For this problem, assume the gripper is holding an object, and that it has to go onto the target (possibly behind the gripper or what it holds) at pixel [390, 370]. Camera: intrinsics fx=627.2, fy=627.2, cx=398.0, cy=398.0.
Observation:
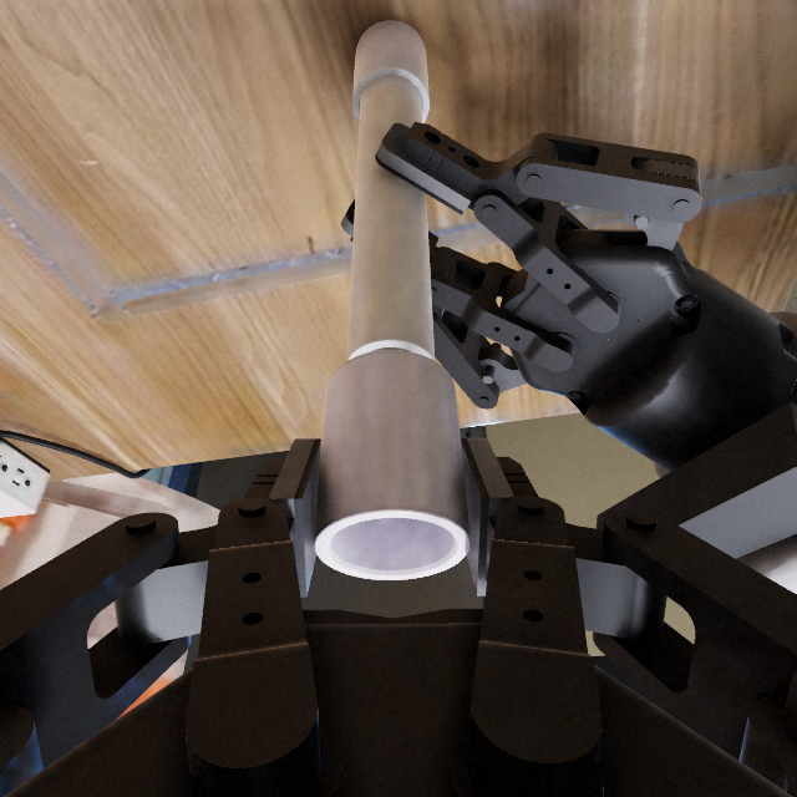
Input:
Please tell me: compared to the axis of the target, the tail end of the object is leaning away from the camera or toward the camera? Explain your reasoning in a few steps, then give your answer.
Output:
If it were straight, the object would be seen about 54° from end-on
It's seen about 51° from end-on
Its tail end leans 54 - 51 = 3° toward the camera, so its leading end points away from the camera
=> toward
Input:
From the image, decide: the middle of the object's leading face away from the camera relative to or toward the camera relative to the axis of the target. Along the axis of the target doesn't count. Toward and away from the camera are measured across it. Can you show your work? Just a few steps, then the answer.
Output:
Leading end at x=390, y=393, target at x=390, y=370
Gap along the axis ≈ 20.6 mm
Pushed straight on, it lands at x=390, y=334
Its miss has a component of 36.2 px toward the camera
Scale that way ≈ 2.2 px/mm
Offset = 36.2 / 2.2 = 16.5 mm
=> toward
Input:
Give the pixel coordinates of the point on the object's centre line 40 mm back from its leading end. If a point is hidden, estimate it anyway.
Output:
x=392, y=533
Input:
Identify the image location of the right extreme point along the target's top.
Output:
x=435, y=370
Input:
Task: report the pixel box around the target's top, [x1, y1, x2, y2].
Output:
[346, 341, 434, 396]
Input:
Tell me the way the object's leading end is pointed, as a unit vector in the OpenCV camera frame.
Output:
[-0.02, -0.78, 0.63]
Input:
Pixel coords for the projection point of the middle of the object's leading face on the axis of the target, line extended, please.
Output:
x=390, y=427
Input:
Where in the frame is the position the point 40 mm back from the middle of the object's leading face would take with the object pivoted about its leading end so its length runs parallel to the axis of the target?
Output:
x=389, y=538
